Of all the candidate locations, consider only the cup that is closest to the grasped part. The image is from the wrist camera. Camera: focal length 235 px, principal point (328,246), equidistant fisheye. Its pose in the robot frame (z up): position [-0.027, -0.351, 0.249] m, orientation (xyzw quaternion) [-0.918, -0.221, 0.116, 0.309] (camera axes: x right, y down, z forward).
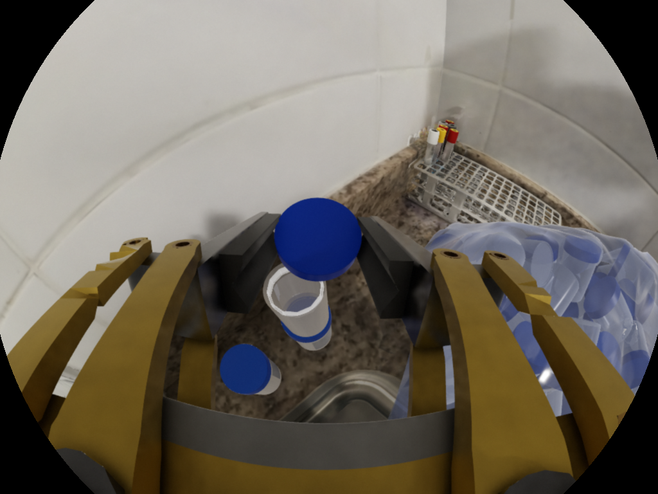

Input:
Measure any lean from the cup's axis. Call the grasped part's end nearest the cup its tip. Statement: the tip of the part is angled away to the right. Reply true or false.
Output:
false
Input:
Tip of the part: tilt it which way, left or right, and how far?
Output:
4° to the right
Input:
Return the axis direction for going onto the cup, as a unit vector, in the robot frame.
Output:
[0.00, 0.00, -1.00]
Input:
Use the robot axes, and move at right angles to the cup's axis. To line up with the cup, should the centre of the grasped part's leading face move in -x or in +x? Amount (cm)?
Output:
1.48 cm -x
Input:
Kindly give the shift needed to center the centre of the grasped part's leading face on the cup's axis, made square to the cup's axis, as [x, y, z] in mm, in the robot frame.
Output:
[-14.8, -15.4, 0.0]
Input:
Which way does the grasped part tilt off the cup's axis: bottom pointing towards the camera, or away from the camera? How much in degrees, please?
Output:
15 deg away
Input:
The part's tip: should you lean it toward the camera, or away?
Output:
toward
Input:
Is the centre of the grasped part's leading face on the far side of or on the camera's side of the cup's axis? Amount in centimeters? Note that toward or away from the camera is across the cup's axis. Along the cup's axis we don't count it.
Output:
0.03 cm to the far side
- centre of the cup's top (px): (294,287)
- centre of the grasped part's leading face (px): (317,241)
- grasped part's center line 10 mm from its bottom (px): (318,232)
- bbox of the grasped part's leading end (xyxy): [276, 207, 358, 281]
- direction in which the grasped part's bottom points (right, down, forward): [-0.07, 0.43, 0.90]
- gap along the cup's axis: 3.95 cm
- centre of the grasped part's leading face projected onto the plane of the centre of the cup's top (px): (324,278)
